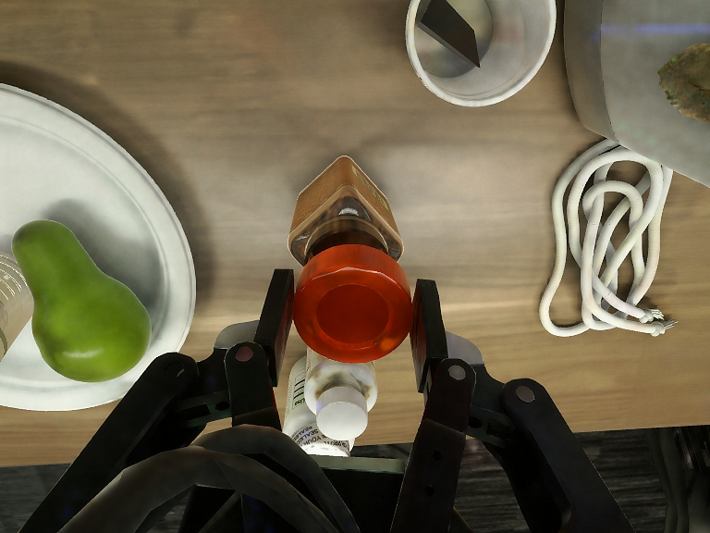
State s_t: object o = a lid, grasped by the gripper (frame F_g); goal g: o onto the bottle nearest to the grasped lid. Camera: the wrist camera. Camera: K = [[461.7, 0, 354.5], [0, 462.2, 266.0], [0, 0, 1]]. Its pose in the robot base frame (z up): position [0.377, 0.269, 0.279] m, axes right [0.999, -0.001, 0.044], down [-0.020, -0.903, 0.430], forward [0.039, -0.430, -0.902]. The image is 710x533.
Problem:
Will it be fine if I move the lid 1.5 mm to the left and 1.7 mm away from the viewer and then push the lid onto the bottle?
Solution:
No. That move goes the wrong way. Swing the lid's tail end 3.2 deg to the right and 3.3 deg toward the viewer, pivoting on its leading end. Shift the lid 1.5 mm to the left and 1.7 mm toward the viewer. Then guide it straight on.
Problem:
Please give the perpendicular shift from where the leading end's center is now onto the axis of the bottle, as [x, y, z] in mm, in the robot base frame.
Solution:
[-1.6, 1.6, 0.0]
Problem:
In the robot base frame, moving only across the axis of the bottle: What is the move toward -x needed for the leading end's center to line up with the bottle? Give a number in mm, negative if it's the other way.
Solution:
1.6
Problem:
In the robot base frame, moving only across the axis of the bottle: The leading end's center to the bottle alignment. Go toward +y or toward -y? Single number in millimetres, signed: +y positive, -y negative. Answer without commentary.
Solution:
1.6
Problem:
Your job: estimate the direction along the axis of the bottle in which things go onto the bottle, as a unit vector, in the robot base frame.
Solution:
[0.00, 0.00, -1.00]
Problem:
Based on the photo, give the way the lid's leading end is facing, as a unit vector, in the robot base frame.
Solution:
[0.05, 0.06, -1.00]
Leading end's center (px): (353, 295)
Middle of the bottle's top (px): (347, 269)
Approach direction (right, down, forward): [-0.04, -0.43, 0.90]
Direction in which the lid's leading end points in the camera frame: [0.01, -0.48, 0.87]
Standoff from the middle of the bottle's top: 19.6 mm
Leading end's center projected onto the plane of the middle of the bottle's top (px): (351, 272)
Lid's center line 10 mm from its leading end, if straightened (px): (354, 308)
